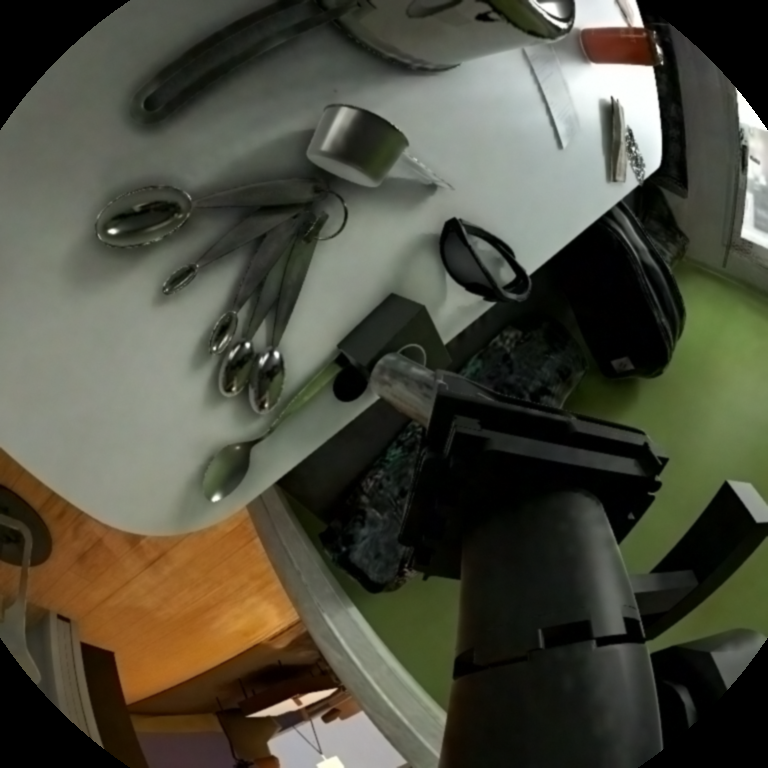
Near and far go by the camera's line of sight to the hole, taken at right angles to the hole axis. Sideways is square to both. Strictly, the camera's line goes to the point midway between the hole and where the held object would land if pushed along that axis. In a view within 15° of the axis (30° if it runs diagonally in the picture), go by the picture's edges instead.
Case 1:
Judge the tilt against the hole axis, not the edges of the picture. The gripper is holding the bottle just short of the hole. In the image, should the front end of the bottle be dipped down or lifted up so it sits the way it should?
up

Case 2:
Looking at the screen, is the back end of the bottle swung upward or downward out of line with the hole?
upward

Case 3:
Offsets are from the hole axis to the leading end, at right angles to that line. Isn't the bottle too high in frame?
No

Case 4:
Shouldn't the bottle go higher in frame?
Yes

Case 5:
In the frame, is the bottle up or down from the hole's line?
It's down from the line in the frame.

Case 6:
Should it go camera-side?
No.

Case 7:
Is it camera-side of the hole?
Yes.

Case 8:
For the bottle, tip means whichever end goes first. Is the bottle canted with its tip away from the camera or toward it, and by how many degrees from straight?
Tip toward the camera, 5°
